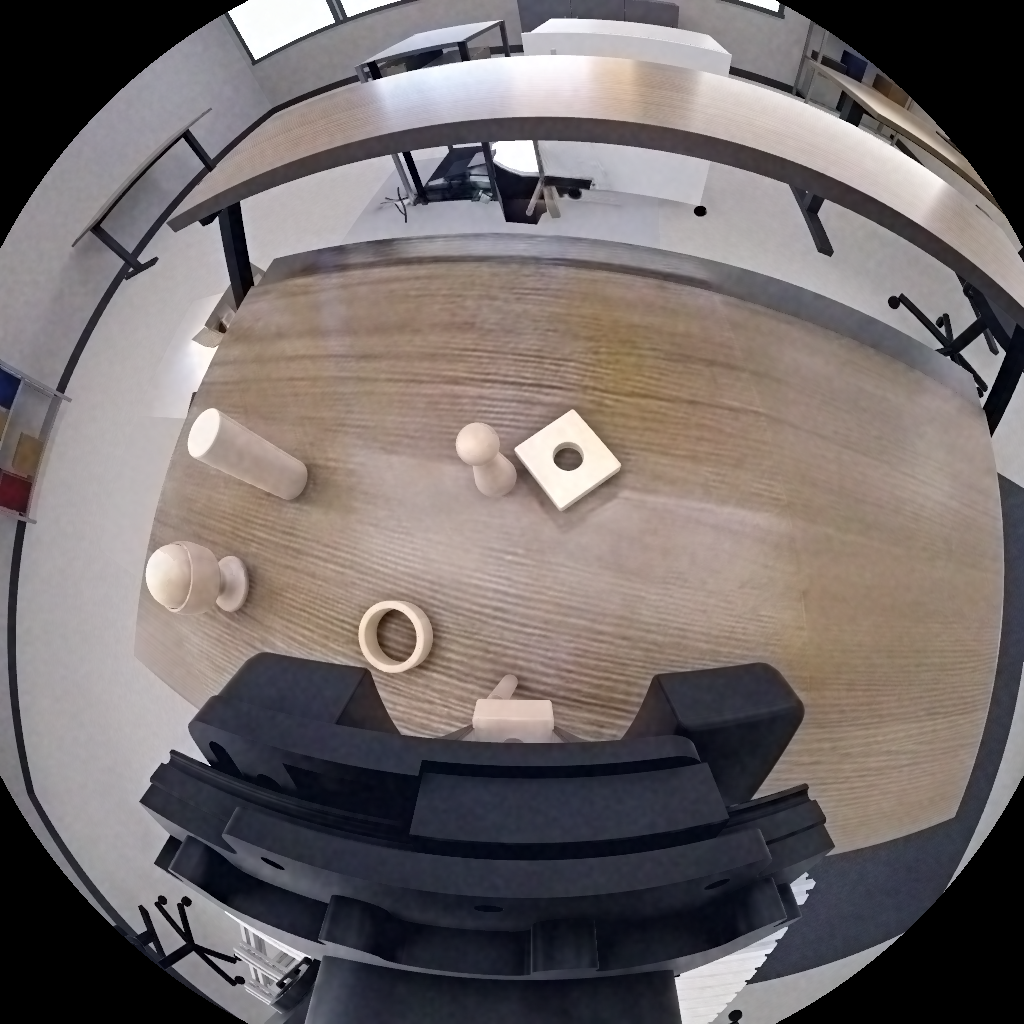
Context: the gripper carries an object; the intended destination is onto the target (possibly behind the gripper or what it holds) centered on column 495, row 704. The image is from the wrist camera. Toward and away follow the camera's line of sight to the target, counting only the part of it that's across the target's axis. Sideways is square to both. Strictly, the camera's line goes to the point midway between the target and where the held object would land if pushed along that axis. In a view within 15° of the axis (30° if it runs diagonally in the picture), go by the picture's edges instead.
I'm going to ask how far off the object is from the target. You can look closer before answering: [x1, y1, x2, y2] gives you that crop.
[420, 680, 550, 810]
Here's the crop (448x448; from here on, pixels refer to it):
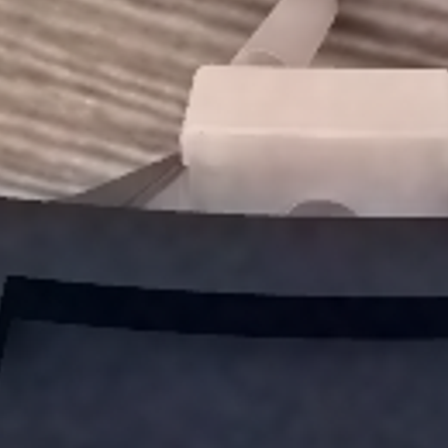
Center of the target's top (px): (258, 82)
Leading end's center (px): (323, 168)
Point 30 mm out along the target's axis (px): (210, 152)
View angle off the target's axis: 18°
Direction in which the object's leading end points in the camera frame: [0.03, -0.02, 1.00]
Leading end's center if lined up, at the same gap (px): (249, 96)
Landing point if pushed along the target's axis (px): (330, 151)
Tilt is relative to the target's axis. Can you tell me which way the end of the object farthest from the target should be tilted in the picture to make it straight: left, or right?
Left
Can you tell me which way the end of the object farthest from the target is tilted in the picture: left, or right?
Right
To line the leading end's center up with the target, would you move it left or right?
Left
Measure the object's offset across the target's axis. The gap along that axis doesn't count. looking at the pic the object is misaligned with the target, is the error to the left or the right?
to the right
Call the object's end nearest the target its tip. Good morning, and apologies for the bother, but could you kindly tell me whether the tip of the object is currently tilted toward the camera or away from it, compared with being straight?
Toward
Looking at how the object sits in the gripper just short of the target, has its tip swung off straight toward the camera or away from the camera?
Its tip has swung 10° toward the camera.
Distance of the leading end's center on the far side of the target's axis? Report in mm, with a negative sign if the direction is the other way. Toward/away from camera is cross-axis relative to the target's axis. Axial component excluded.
4
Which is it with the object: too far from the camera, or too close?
Too far from the camera, 4 mm.
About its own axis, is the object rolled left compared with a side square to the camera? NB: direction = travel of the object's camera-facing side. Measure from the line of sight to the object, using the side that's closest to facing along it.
Yes
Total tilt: 15°
